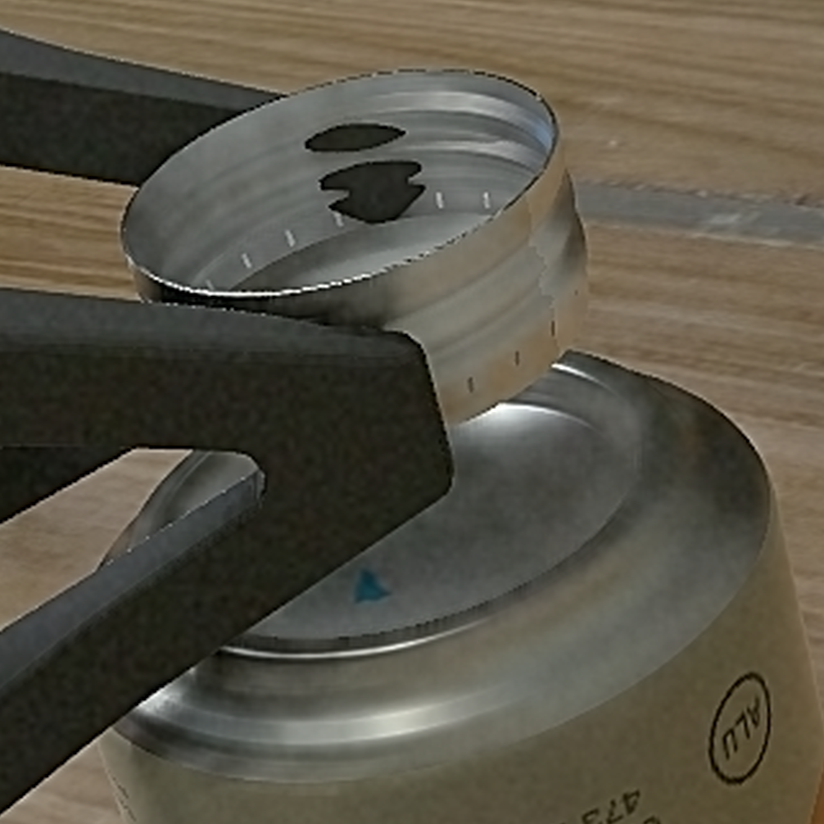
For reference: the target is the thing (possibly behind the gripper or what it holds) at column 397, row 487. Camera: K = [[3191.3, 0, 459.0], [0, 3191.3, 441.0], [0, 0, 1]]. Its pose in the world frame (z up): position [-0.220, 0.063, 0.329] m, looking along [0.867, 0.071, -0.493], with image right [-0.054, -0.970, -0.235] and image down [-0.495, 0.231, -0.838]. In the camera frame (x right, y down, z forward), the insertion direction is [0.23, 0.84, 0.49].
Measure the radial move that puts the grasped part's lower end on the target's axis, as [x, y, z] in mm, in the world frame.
[0.6, 2.7, 0.0]
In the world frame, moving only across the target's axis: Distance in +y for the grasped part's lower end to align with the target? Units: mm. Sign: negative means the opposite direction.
2.7
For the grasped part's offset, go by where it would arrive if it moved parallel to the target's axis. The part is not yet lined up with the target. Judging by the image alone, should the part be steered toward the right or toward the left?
Toward the left
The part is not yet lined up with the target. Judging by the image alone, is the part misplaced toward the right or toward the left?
Toward the right
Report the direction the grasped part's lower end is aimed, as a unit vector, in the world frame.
[0.02, 0.00, -1.00]
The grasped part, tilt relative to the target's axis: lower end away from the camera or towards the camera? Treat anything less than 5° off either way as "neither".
neither
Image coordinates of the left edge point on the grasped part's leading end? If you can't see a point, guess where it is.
(183, 402)
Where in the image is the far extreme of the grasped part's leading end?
(358, 251)
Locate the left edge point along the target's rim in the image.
(160, 556)
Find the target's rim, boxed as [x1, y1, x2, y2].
[162, 358, 638, 631]
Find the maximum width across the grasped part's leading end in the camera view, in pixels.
422 px
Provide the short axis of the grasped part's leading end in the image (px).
202 px
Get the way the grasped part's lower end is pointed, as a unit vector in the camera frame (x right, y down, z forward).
[0.23, 0.83, 0.51]
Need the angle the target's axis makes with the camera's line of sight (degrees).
60°
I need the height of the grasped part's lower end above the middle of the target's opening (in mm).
14.9 mm
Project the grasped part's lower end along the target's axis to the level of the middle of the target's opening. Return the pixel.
(426, 484)
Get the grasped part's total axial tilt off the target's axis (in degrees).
1°
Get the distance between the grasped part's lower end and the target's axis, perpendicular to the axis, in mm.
2.8 mm
